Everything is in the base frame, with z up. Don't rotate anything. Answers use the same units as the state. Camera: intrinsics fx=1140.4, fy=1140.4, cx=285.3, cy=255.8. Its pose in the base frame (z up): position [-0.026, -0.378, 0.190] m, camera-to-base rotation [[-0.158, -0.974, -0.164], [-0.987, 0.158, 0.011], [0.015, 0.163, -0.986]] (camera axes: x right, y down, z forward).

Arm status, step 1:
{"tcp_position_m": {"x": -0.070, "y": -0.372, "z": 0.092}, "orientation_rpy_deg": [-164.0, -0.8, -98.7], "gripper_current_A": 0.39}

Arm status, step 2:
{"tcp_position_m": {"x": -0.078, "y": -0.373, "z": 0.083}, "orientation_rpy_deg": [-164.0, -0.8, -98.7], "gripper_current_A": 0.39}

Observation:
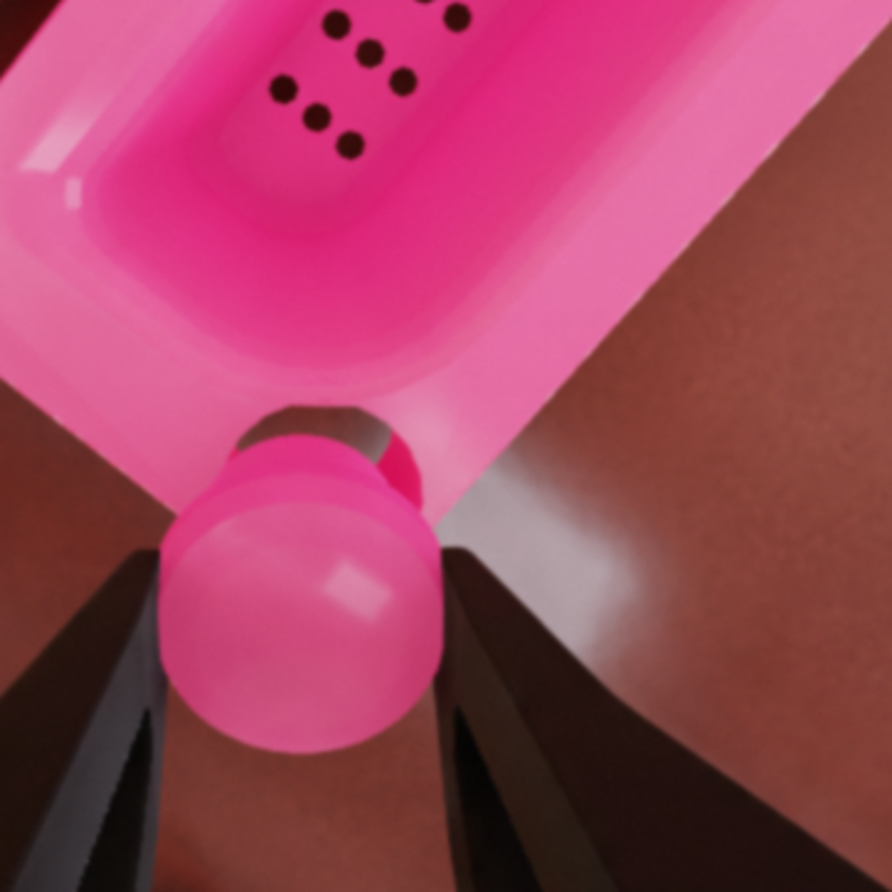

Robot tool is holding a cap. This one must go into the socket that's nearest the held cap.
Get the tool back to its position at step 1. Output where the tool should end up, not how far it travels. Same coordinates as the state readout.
{"x": -0.070, "y": -0.372, "z": 0.092}
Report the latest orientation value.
[-164.0, -0.8, -98.7]
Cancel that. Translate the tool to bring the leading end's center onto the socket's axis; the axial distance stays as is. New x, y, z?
{"x": -0.078, "y": -0.376, "z": 0.083}
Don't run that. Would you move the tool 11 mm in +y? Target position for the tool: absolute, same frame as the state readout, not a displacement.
{"x": -0.078, "y": -0.362, "z": 0.083}
